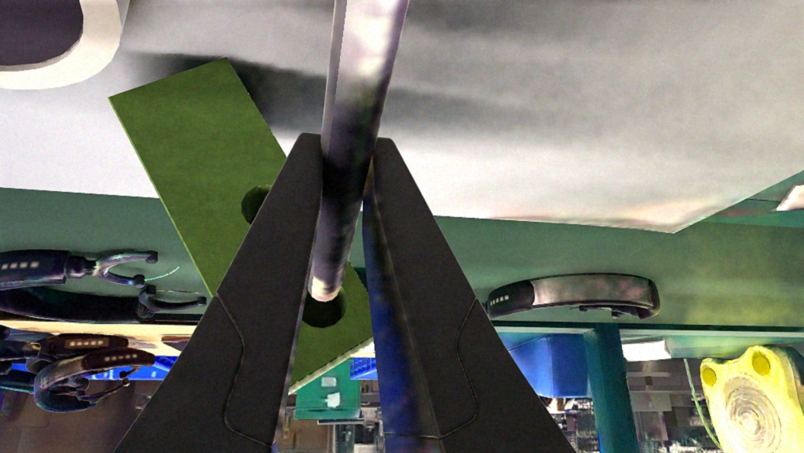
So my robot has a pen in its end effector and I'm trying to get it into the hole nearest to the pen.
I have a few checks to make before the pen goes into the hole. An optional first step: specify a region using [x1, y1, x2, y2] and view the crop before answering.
[240, 230, 370, 360]
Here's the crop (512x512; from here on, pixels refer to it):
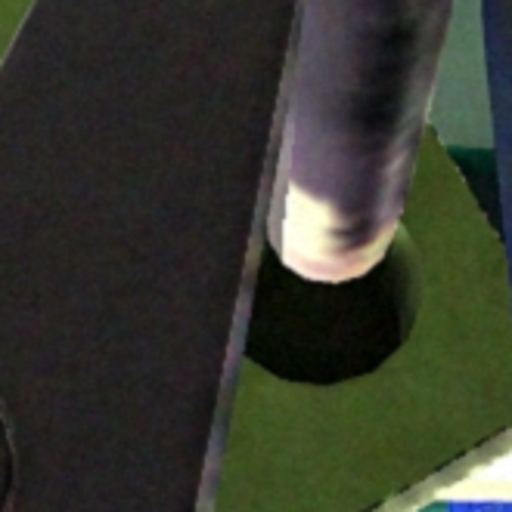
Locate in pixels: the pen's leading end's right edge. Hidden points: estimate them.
[393, 230]
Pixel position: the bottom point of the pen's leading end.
[326, 288]
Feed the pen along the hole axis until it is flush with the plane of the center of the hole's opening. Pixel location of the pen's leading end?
[325, 252]
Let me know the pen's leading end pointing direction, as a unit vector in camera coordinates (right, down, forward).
[-0.19, 0.45, 0.87]
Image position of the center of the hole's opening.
[321, 284]
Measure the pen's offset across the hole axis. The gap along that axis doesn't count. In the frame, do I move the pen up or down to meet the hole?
down
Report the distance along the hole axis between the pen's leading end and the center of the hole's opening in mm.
Can't tell exactly when looking along the axis: about 0 to 13 mm. A look from the side would help.
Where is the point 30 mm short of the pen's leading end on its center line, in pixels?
[358, 63]
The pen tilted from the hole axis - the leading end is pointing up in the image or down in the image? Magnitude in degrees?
down, 6°
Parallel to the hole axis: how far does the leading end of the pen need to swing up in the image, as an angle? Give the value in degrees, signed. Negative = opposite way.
+6
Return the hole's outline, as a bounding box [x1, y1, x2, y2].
[218, 186, 422, 385]
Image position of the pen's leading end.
[330, 227]
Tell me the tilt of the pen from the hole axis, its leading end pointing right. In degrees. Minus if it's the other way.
0
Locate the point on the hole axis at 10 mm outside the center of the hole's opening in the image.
[327, 254]
